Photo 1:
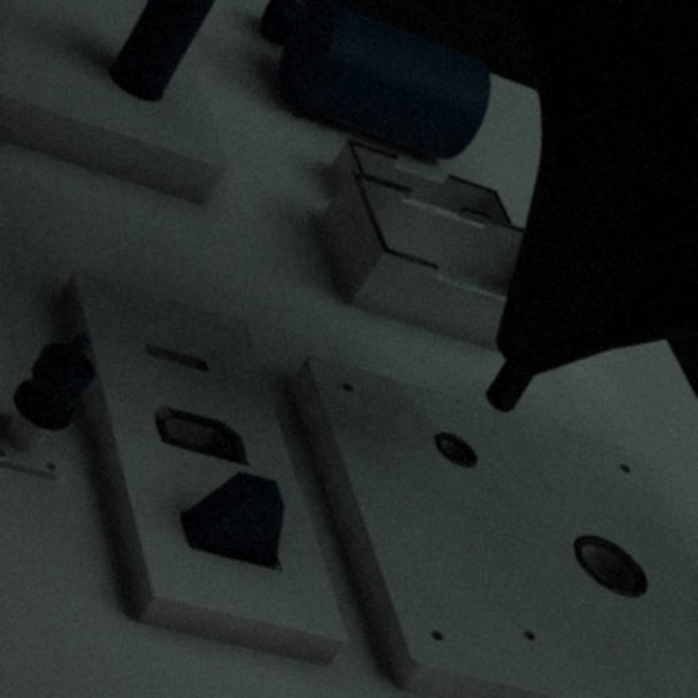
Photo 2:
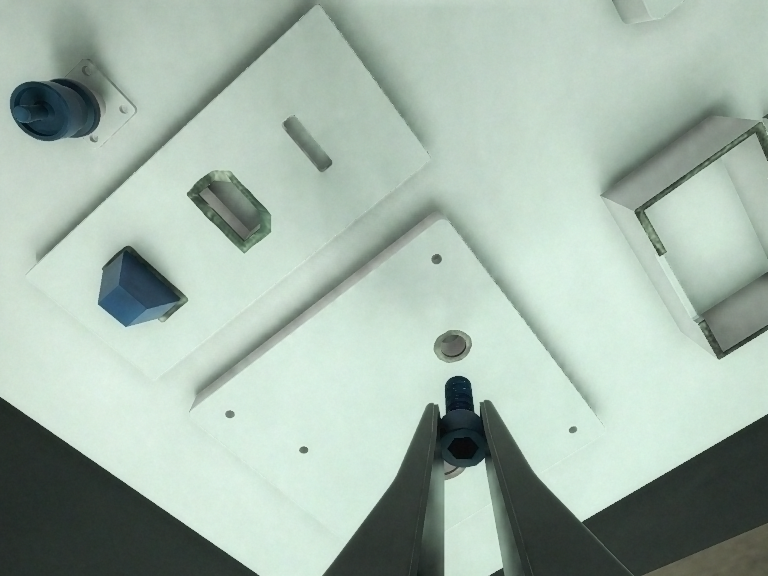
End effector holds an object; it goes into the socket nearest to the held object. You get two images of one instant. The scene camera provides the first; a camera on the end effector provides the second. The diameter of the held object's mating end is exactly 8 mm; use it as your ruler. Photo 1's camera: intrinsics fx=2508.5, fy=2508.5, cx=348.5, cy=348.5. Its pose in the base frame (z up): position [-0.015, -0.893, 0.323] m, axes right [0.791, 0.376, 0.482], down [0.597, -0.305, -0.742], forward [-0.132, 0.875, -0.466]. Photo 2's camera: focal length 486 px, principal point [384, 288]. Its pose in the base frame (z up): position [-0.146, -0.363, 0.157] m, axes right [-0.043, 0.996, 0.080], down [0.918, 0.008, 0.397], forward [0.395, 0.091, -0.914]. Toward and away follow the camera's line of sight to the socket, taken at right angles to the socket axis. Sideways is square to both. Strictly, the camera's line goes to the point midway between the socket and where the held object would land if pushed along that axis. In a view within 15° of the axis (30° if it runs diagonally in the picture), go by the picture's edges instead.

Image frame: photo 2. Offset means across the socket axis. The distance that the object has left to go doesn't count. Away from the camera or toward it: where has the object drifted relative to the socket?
Away from it
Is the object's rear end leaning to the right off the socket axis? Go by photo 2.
No
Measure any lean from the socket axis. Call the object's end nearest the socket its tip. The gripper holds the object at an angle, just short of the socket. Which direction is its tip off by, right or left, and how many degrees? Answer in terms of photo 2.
Right, 9 degrees
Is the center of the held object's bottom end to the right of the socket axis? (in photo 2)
No
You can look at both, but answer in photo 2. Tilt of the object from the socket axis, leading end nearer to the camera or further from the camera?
Further
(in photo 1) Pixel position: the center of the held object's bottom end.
[499, 401]
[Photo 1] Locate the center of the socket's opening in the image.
[455, 449]
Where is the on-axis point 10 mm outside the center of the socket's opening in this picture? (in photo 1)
[475, 421]
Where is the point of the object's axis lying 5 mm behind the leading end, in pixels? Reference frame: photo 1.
[507, 387]
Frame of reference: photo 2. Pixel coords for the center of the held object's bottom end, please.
[458, 386]
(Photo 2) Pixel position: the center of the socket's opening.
[453, 346]
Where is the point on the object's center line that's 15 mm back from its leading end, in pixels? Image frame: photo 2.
[460, 416]
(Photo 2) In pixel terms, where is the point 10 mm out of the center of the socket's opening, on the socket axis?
[459, 361]
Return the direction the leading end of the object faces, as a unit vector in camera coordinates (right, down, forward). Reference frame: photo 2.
[0.10, -0.37, 0.93]
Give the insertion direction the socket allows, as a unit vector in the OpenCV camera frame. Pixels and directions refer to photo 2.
[-0.08, -0.40, 0.91]
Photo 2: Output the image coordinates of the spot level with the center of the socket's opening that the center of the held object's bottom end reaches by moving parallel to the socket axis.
[445, 352]
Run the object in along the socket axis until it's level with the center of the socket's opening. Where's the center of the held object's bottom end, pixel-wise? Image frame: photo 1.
[459, 458]
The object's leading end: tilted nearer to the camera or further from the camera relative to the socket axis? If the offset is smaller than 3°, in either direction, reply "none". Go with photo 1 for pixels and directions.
Further
